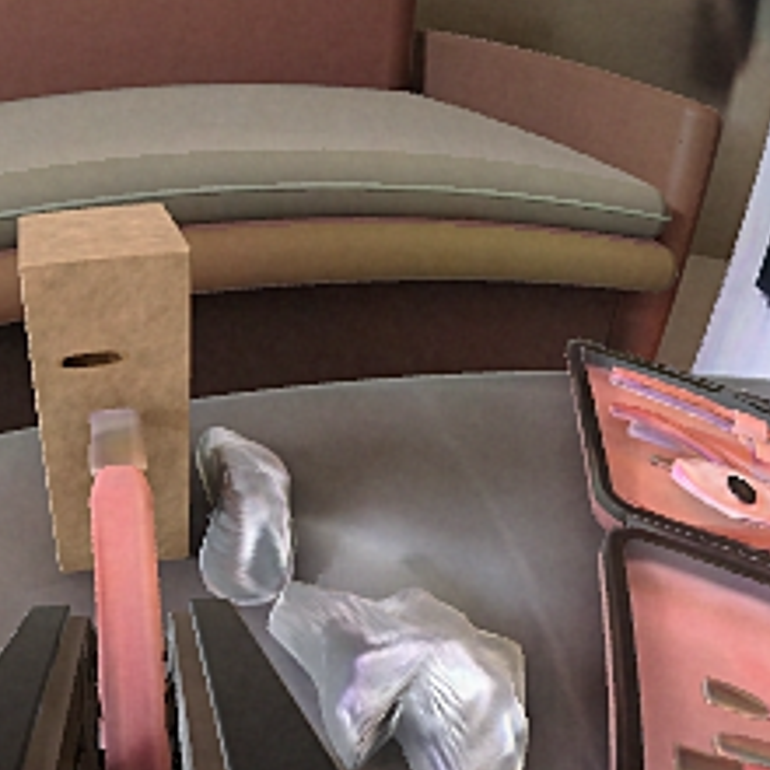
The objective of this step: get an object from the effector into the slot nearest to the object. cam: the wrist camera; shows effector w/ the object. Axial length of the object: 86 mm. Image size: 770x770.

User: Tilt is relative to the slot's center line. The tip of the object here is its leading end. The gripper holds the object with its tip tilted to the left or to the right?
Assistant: The tip is tilted to the right.
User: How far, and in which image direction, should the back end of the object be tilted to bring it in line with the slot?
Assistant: 5.6° to the right
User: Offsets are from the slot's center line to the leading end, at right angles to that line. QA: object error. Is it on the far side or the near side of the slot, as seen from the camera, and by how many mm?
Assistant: Far side, 9.3 mm
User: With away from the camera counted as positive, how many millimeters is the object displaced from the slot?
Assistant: 9.3 mm
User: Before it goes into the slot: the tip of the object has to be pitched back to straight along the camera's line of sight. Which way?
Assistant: Away from the lens
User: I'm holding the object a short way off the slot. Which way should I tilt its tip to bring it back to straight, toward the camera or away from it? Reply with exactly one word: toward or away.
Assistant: away
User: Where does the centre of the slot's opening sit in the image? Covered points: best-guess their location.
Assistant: [92, 359]
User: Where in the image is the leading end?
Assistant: [115, 412]
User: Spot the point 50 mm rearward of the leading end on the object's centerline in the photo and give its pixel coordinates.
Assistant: [132, 669]
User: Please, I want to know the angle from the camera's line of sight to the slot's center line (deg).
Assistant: 26.0 degrees
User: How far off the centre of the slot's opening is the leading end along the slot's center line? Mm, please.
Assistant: 2.6 mm
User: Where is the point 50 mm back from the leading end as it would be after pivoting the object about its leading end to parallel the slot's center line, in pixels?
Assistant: [164, 625]
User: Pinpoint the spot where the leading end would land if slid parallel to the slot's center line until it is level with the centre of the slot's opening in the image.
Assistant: [114, 405]
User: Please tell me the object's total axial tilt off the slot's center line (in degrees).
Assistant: 10.0 degrees
